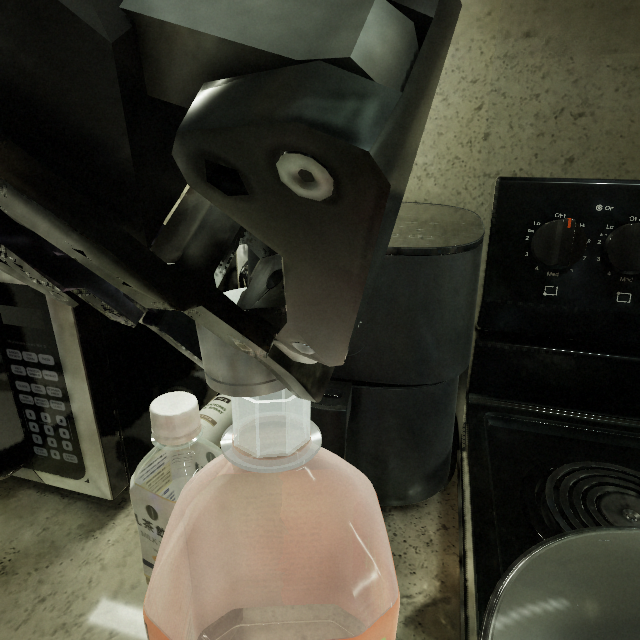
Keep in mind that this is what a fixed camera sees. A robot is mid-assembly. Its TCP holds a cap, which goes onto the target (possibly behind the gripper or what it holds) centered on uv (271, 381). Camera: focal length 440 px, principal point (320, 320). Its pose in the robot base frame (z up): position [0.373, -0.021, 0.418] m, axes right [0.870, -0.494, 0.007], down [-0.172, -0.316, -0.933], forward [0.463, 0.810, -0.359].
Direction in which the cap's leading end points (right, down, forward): [0.08, 0.91, 0.42]
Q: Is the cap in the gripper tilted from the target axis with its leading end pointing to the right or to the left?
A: Right
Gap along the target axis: 4.1 mm
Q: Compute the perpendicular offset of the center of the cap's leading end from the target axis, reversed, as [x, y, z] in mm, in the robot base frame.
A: [3.9, -1.9, 0.0]
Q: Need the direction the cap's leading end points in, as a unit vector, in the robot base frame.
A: [0.11, 0.01, -0.99]
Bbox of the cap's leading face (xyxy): [206, 347, 306, 399]
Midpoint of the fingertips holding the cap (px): (275, 359)
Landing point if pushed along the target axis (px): (257, 382)
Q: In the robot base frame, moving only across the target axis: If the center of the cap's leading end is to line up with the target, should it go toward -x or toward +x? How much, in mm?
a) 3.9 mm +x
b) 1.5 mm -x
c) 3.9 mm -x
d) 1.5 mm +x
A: a
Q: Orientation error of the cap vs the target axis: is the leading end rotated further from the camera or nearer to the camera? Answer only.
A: Further
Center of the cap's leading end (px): (257, 370)
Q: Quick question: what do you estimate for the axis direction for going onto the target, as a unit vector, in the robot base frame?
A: [0.00, 0.00, -1.00]
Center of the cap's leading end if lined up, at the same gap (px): (270, 370)
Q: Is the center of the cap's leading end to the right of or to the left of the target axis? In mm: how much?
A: 4.3 mm left
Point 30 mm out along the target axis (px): (267, 292)
